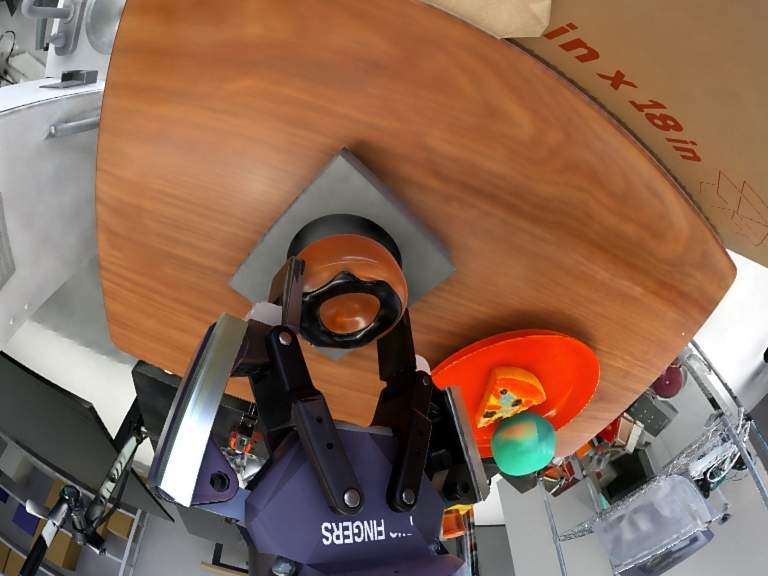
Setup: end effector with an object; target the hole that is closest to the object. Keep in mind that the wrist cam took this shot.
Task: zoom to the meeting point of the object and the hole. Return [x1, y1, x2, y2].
[210, 170, 410, 370]
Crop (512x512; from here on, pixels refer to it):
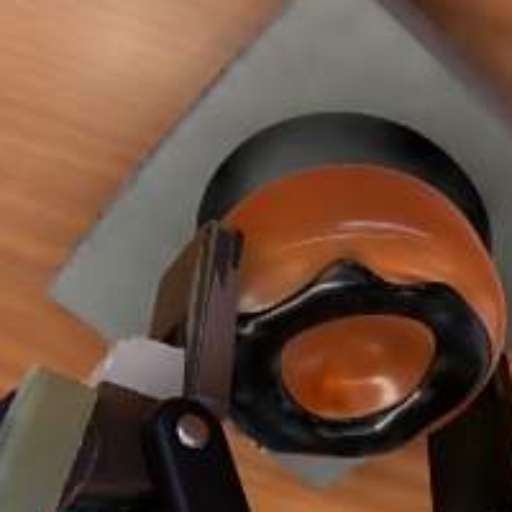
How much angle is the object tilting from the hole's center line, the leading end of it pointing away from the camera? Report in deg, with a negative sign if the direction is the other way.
-3.3
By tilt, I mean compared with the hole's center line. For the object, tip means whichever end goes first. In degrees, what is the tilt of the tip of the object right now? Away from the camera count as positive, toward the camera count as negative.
-3.3°
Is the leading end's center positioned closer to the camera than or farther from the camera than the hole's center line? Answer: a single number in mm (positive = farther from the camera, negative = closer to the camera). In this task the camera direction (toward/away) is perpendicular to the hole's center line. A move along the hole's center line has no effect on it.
0
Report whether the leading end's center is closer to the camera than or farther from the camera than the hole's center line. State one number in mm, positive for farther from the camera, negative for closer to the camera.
0
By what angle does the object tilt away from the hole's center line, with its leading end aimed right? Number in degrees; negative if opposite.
-14.4
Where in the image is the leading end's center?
(336, 285)
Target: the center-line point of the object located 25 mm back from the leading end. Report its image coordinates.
(357, 369)
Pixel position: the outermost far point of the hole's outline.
(321, 369)
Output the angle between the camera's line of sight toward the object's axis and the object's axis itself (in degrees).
38.4°
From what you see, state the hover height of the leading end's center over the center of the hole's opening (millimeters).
13 mm
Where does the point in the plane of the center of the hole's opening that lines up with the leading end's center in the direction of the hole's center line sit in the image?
(342, 253)
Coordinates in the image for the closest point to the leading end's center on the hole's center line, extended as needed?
(336, 285)
